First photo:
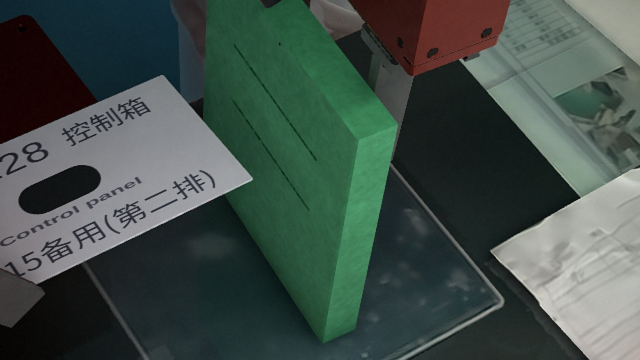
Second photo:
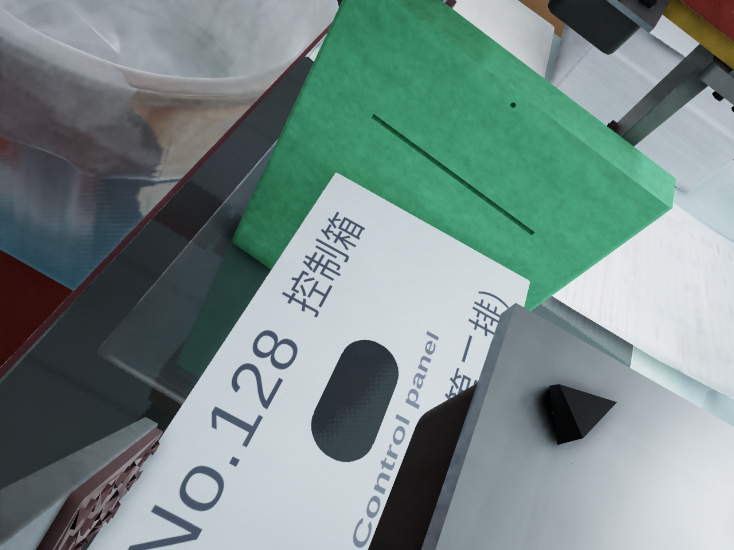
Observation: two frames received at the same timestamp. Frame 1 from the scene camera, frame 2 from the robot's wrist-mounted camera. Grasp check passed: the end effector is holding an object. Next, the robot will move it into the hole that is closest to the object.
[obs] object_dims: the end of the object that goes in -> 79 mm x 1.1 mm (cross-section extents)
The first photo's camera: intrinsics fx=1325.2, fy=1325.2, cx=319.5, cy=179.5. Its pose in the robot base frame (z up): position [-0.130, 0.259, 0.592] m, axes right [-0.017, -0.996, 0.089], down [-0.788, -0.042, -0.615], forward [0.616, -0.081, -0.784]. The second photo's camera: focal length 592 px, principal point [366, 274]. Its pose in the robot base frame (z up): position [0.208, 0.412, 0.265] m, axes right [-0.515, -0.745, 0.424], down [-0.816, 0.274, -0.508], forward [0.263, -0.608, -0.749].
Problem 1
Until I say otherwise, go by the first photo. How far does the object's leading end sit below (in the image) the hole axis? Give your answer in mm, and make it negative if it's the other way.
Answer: -0.4

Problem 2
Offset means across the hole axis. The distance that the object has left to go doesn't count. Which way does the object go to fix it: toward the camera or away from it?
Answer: Away from the camera, 4.6 mm.

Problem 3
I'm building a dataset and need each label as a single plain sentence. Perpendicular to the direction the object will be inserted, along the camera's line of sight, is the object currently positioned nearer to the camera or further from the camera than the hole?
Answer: It is positioned nearer to the camera.

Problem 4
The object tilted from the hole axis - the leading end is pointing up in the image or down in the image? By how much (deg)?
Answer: Up, 4°

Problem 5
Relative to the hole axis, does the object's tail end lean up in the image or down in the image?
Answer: Down

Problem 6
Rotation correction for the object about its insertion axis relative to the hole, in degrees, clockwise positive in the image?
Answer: +5

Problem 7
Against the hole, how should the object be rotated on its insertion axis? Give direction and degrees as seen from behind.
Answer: Clockwise 5°

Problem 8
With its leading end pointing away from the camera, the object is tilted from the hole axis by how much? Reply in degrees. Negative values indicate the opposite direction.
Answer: 2
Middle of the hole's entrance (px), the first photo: [274, 100]
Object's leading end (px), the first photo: [206, 125]
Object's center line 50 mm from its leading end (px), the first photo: [110, 169]
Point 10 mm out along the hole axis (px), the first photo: [255, 107]
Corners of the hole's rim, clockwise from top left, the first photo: [234, 43], [316, 158], [316, 161], [234, 46]
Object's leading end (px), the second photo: [433, 227]
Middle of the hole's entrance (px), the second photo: [453, 175]
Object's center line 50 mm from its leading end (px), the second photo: [388, 333]
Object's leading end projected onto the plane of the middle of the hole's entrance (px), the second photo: [463, 172]
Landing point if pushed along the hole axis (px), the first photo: [277, 98]

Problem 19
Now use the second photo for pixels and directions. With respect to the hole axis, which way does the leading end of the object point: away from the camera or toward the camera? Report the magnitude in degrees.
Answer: Toward, 1°
